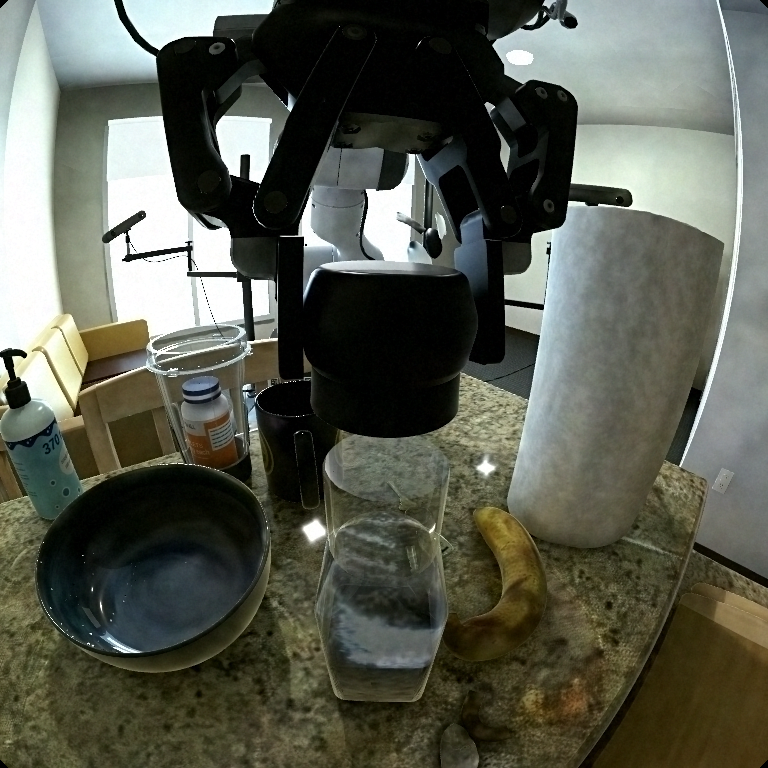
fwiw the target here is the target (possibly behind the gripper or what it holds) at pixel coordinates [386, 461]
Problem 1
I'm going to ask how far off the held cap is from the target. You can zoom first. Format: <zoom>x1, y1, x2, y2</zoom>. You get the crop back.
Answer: <zoom>190, 150, 580, 540</zoom>
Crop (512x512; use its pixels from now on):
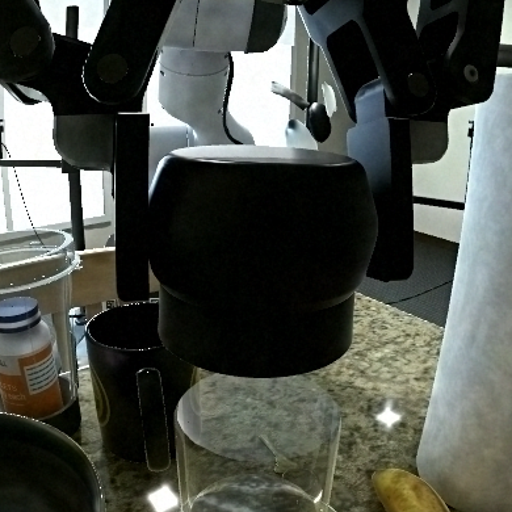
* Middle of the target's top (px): (257, 408)
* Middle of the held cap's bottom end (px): (255, 327)
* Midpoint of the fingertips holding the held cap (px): (263, 297)
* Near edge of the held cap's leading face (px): (253, 378)
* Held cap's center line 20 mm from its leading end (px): (258, 249)
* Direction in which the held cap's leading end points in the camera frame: [-0.04, 0.91, 0.40]
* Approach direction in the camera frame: [-0.02, 0.92, 0.39]
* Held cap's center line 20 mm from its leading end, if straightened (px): (257, 248)
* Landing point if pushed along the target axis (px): (253, 402)
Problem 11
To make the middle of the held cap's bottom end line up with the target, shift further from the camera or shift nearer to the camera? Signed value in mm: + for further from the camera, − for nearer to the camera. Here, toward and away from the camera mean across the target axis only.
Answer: -2.8
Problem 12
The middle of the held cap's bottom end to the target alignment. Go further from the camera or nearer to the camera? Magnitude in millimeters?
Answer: 2.8 mm nearer
